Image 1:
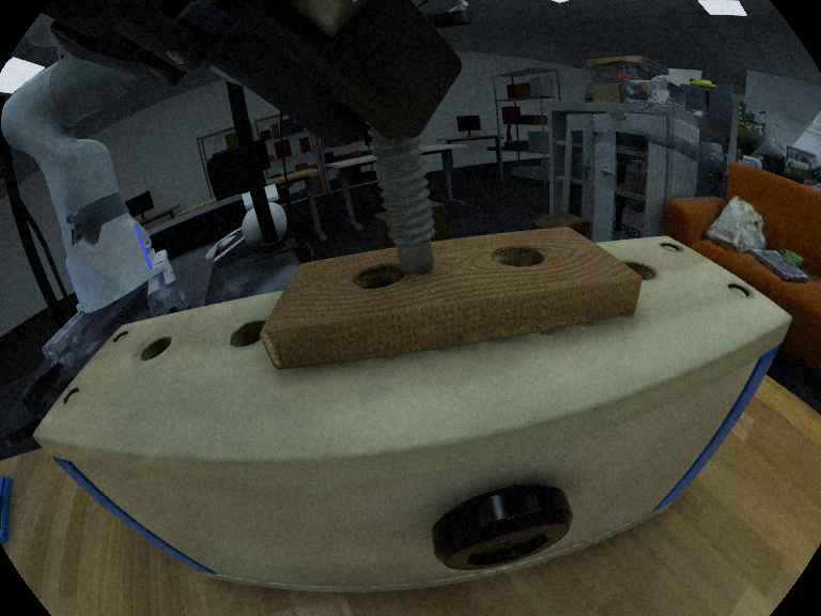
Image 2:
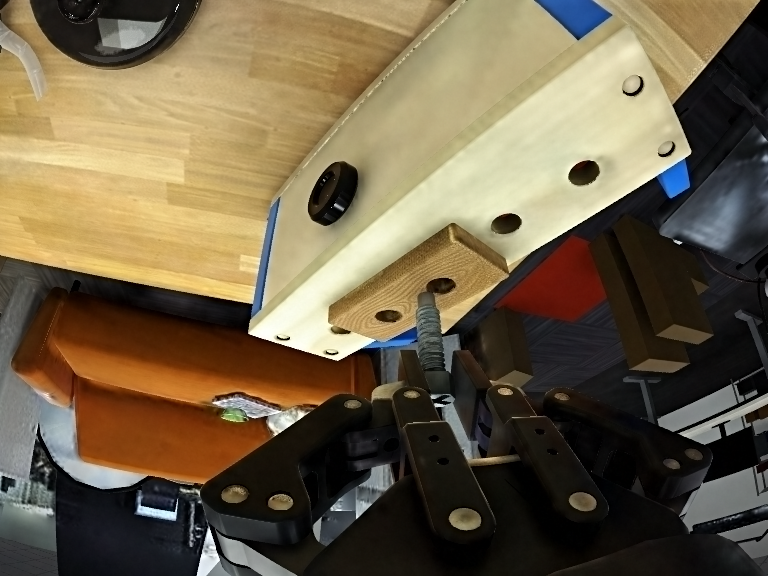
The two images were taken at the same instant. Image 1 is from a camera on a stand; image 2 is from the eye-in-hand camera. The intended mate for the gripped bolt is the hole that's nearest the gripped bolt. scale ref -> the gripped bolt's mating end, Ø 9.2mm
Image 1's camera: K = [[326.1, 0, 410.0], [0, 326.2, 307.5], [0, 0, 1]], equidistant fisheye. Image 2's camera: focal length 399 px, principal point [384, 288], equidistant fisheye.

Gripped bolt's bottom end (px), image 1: [417, 267]
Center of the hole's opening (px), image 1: [379, 275]
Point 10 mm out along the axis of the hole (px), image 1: [371, 237]
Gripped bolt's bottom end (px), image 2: [425, 296]
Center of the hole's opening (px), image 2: [440, 286]
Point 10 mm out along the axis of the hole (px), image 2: [443, 305]
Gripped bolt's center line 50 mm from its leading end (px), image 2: [434, 396]
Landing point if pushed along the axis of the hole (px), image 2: [425, 295]
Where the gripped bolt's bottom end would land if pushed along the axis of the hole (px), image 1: [417, 269]
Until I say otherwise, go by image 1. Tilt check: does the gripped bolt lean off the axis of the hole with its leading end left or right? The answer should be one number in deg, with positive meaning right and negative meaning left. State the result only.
2
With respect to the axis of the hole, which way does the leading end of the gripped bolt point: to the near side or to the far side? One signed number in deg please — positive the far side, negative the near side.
2
